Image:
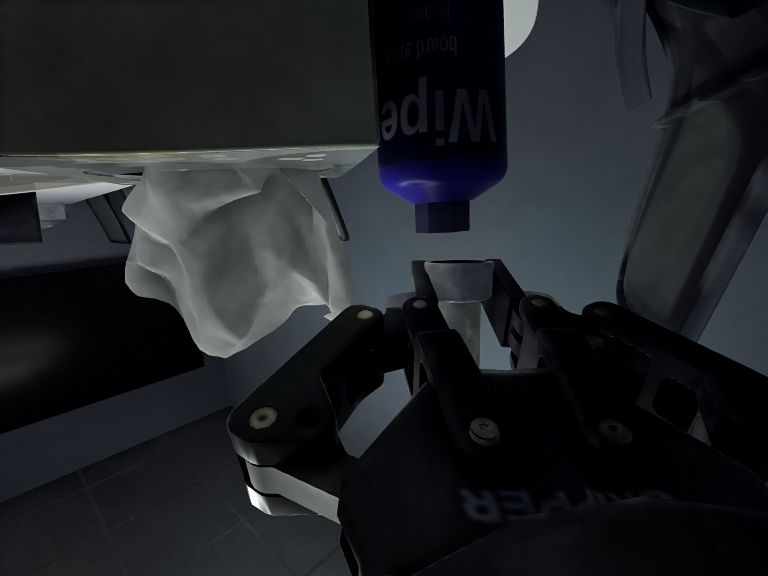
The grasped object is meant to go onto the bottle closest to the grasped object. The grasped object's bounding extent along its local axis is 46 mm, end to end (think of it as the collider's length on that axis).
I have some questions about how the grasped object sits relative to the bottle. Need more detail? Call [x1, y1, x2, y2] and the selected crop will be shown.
[370, 180, 530, 340]
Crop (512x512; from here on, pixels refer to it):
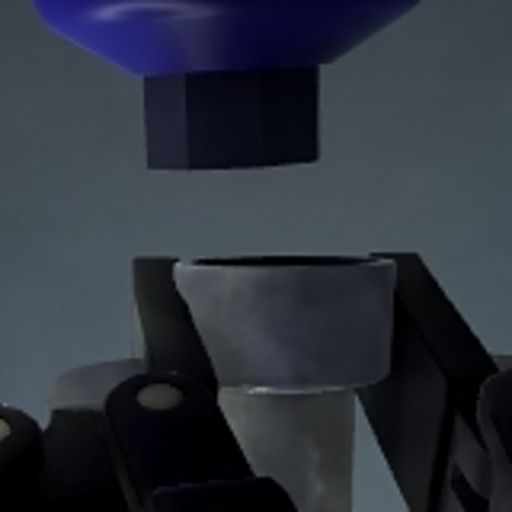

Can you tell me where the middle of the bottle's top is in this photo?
(234, 162)

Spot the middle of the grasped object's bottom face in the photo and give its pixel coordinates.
(283, 261)

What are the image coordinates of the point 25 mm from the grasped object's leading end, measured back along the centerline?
(282, 447)

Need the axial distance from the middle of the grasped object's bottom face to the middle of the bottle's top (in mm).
13.1 mm

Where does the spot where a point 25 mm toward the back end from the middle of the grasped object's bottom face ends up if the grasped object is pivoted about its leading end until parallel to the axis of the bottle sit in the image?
(286, 443)

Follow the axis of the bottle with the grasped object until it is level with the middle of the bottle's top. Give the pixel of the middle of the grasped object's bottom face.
(281, 160)

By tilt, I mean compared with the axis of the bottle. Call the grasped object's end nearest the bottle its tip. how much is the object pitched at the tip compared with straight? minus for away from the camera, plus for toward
-5°

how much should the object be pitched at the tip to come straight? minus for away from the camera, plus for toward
+5°

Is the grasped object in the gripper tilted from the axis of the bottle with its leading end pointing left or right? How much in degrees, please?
Right, 1 degree

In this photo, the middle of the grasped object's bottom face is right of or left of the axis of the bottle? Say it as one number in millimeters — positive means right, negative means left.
5.9

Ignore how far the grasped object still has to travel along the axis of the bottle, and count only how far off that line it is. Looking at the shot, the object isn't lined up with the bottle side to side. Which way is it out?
Right

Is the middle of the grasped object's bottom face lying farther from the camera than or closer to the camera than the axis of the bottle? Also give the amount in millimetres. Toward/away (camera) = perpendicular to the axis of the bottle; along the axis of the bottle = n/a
Can't tell exactly from this view: probably between 5.0 mm closer and 19.0 mm farther. I'd look again from closer, or from another side.
